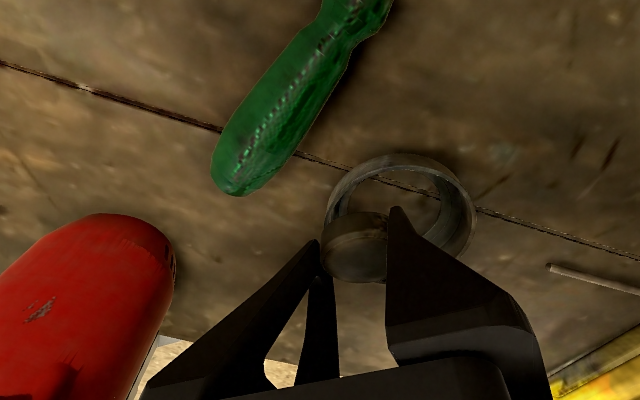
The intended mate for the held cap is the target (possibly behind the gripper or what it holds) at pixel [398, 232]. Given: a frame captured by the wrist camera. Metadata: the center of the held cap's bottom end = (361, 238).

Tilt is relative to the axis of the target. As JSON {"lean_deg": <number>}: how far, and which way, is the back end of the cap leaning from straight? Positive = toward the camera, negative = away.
{"lean_deg": -13}
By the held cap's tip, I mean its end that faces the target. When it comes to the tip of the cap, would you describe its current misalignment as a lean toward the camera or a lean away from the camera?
Toward
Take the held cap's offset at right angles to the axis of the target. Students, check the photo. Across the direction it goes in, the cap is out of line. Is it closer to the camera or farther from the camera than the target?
Closer
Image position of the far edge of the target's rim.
(404, 281)
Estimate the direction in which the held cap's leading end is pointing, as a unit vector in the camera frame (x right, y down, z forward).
[-0.02, -0.72, 0.69]
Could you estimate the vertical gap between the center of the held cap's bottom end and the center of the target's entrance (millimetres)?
13 mm
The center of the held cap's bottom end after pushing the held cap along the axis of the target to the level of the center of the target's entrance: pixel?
(359, 218)
